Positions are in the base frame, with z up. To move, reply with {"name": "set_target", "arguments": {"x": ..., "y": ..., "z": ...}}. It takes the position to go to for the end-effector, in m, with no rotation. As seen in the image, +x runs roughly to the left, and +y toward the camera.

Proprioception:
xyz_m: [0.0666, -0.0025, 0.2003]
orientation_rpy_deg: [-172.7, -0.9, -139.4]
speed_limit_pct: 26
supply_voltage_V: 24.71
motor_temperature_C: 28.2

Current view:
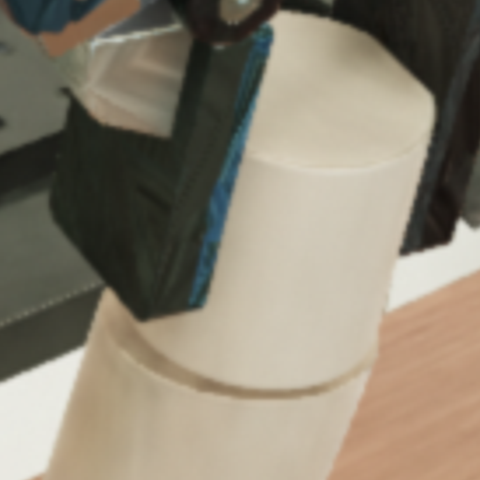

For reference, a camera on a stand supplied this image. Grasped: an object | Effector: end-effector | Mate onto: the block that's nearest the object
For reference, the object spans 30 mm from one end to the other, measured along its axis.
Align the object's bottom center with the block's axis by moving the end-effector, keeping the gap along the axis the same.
{"name": "set_target", "arguments": {"x": 0.0675, "y": -0.0041, "z": 0.2003}}
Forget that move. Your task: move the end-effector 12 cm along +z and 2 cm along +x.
{"name": "set_target", "arguments": {"x": 0.0866, "y": -0.0025, "z": 0.3203}}
